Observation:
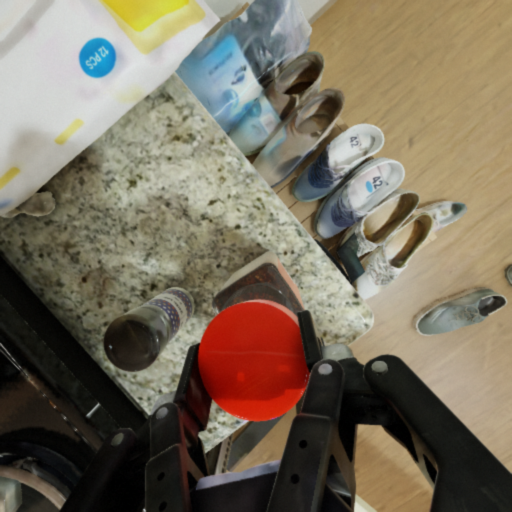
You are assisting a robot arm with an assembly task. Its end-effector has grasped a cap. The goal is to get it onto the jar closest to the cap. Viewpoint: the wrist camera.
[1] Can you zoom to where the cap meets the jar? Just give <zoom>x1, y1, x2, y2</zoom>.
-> <zoom>170, 270, 340, 440</zoom>
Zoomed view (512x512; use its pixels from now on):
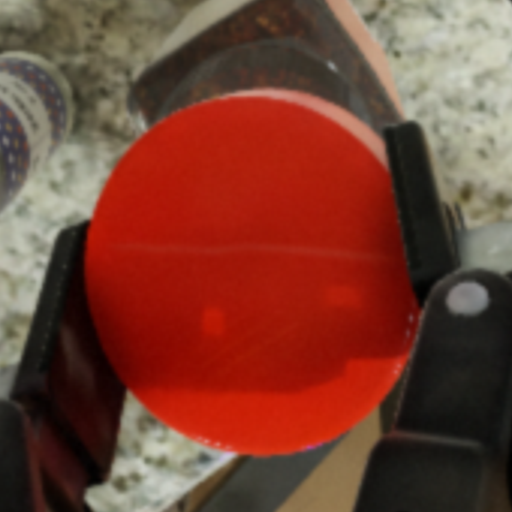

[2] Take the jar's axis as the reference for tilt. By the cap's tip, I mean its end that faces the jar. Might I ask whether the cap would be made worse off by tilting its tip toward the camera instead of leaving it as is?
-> No

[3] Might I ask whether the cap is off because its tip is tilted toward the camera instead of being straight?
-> No

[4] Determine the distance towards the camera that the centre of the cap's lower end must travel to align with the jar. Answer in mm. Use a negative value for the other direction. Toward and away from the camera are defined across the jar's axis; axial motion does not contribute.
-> +0.6

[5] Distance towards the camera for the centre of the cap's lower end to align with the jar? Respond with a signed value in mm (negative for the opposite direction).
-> +0.6

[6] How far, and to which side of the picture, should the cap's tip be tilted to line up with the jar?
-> 10° to the left

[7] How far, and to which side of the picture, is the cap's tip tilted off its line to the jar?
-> 10° to the right

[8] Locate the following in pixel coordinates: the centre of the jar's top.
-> (260, 184)

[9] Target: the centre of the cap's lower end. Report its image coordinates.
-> (271, 244)

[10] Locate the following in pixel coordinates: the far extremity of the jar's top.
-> (243, 297)

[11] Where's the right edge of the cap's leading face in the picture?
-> (426, 276)

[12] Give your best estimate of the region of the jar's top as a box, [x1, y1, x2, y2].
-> [141, 67, 381, 299]

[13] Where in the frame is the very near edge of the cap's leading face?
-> (298, 91)

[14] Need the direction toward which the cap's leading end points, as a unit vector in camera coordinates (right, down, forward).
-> [0.21, 0.11, 0.97]

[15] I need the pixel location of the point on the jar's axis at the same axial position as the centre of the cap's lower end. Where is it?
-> (251, 238)

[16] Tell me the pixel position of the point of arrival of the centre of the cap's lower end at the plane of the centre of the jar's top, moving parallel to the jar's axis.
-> (277, 190)
